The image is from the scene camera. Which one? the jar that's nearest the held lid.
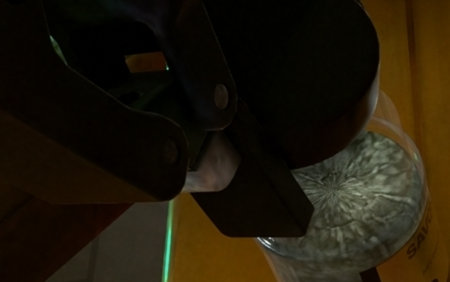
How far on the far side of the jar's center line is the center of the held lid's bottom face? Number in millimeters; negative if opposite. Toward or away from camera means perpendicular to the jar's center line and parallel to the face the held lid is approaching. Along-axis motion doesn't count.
3.0
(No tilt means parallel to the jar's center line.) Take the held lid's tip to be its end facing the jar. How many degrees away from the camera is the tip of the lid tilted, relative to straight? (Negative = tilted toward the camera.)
9°
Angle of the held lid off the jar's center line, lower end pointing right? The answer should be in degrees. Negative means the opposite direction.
-12
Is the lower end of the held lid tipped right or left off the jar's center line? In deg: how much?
12° left
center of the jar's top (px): (329, 180)
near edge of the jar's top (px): (357, 249)
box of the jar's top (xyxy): [240, 110, 421, 256]
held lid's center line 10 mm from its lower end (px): (273, 57)
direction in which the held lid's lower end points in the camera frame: [0.02, 0.56, 0.83]
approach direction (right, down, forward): [0.26, 0.62, 0.74]
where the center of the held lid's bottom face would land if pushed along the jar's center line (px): (311, 176)
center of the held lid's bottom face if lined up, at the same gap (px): (294, 89)
